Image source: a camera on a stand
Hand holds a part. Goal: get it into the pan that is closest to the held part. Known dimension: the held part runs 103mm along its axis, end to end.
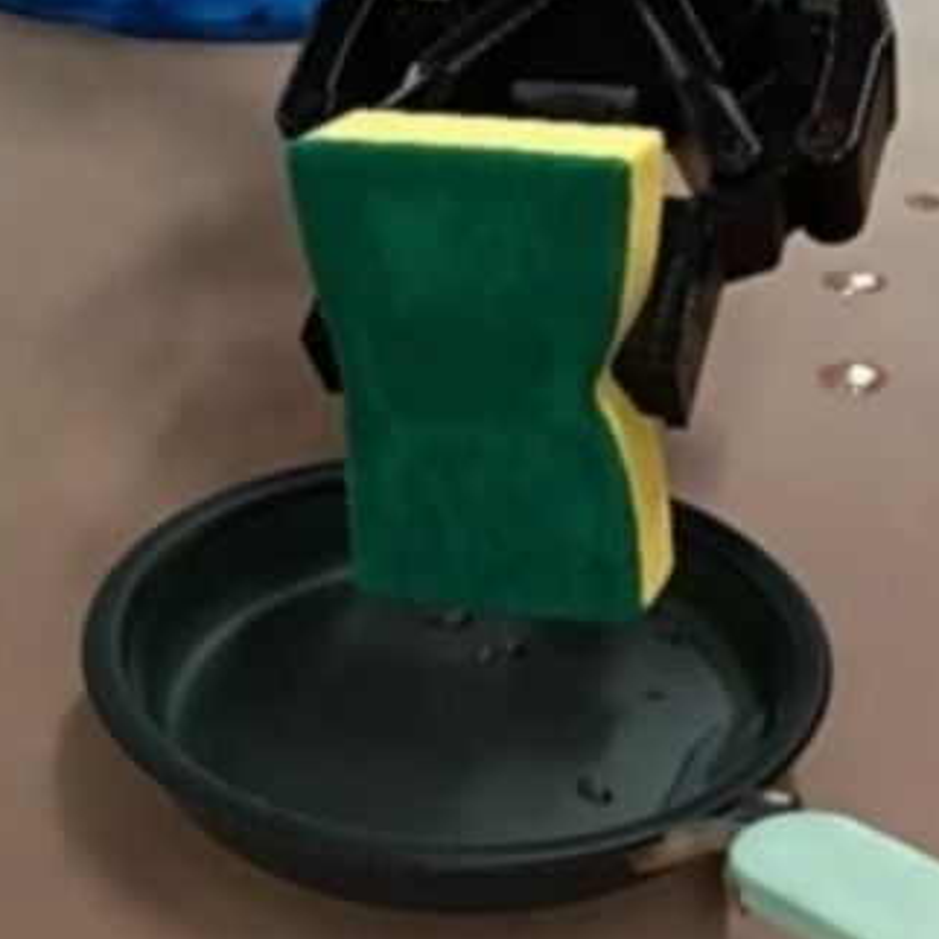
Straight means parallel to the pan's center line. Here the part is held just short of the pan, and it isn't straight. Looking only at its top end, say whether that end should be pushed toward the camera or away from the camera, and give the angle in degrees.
Toward the camera, 2.7°
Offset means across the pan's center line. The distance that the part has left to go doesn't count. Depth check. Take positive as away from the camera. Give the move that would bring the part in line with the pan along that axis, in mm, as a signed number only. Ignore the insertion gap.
-9.5
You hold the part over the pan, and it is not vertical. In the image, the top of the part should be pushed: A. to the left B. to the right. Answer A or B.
B
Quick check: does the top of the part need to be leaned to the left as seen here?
No.
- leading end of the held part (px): (498, 586)
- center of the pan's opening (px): (473, 620)
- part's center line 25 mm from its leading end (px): (489, 488)
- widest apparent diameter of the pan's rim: 695 px
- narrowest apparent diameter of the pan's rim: 379 px
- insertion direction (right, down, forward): [-0.11, 0.80, 0.58]
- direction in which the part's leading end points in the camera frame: [0.00, 0.83, 0.56]
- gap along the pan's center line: 3.4 mm
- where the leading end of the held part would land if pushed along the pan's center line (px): (497, 599)
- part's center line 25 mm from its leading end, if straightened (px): (501, 491)
